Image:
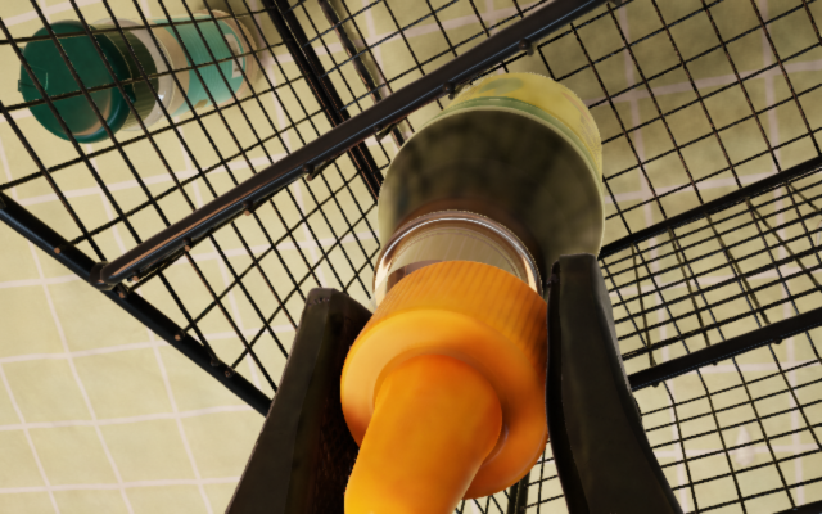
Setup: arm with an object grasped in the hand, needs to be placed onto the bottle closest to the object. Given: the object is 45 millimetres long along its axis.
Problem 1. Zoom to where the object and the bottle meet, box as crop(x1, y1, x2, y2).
crop(290, 74, 730, 514)
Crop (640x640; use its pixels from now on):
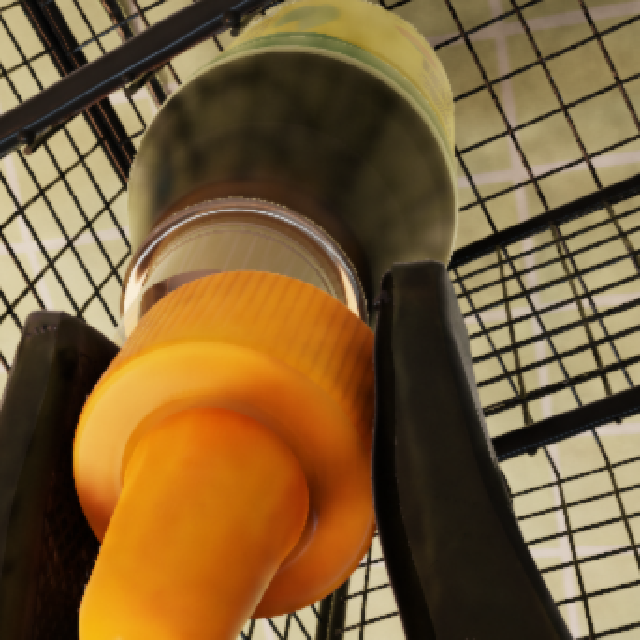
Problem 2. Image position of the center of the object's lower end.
(257, 405)
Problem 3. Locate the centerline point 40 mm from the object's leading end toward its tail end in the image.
(152, 629)
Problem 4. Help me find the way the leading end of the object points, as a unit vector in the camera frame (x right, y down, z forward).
[0.27, -0.31, 0.91]
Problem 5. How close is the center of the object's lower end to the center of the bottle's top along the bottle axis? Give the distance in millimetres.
19.9 mm
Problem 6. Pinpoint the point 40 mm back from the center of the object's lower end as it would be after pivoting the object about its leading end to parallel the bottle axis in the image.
(178, 637)
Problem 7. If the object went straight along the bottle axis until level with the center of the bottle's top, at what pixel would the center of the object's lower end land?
(281, 335)
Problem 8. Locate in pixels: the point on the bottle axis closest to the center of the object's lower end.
(206, 396)
